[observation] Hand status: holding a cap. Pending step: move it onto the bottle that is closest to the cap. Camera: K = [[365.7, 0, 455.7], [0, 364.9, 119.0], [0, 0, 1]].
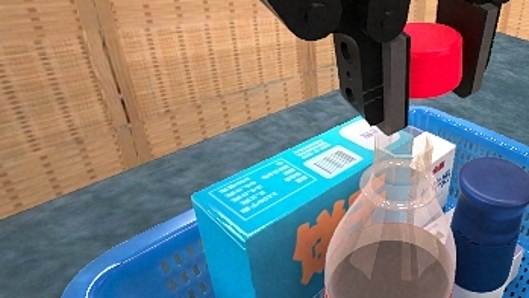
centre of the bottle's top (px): (404, 140)
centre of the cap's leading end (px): (420, 79)
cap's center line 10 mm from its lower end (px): (419, 53)
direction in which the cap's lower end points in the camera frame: [-0.02, 0.83, 0.56]
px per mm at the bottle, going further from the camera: 1.4
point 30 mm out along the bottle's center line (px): (410, 69)
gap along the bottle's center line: 27.2 mm
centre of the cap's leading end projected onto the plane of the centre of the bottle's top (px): (413, 143)
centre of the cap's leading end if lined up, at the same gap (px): (410, 76)
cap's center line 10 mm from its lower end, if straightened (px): (423, 53)
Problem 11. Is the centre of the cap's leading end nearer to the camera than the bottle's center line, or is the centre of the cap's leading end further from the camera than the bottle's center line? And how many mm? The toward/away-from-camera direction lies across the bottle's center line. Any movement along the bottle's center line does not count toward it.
1.5 mm nearer
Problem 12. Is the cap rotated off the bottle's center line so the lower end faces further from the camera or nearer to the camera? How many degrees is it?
5 degrees further
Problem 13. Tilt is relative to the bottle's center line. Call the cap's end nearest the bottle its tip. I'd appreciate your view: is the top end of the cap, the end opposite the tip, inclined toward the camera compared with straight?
Yes
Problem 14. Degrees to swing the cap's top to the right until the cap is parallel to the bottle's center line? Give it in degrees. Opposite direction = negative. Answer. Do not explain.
8
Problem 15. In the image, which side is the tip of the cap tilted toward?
Right
